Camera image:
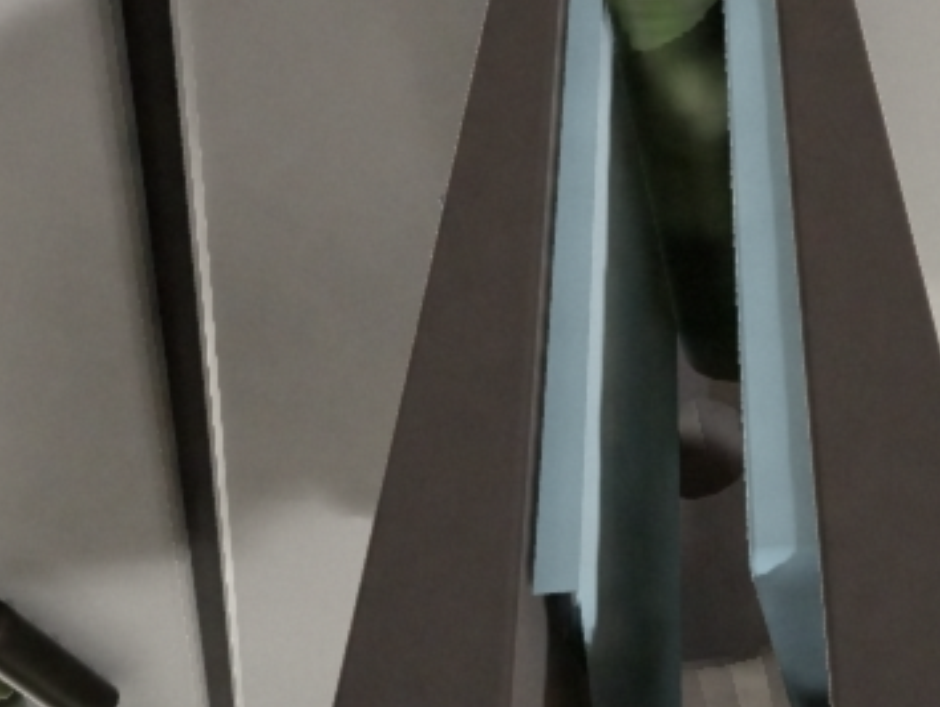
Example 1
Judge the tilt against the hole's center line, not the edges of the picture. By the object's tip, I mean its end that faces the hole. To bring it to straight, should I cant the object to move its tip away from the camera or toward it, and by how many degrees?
Tip away from the camera, 8°

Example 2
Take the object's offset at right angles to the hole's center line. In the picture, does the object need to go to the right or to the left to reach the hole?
It needs to go to the left.

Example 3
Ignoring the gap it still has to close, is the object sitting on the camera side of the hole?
No

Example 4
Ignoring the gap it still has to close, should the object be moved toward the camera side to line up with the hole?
Yes
